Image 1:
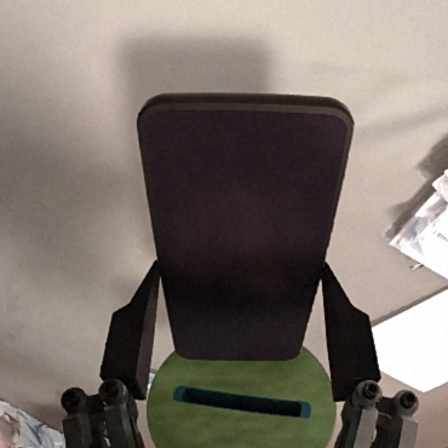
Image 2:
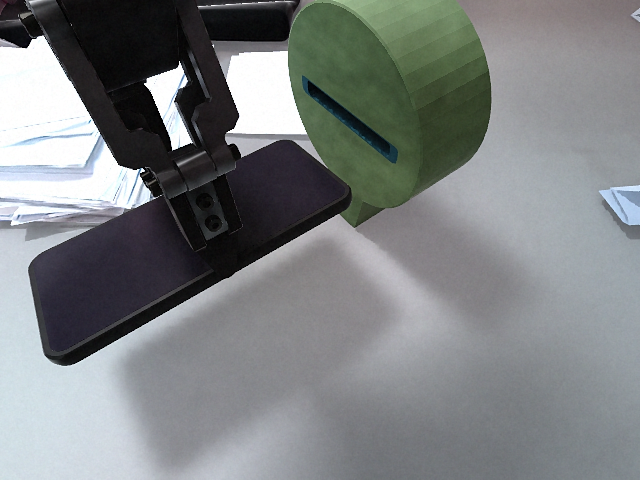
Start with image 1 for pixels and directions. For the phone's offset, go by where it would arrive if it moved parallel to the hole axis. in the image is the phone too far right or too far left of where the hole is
too far left
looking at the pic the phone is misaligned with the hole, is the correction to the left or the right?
to the right
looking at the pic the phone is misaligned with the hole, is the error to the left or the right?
to the left
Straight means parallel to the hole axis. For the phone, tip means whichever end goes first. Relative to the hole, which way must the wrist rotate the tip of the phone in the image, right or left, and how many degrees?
Right, 2 degrees
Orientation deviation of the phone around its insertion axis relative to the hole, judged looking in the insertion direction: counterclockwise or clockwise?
counterclockwise
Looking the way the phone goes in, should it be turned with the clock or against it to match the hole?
With it
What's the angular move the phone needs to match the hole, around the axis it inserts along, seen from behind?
9 degrees clockwise
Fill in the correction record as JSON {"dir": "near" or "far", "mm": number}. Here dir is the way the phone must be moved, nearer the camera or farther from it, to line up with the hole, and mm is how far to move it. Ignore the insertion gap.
{"dir": "near", "mm": 20}
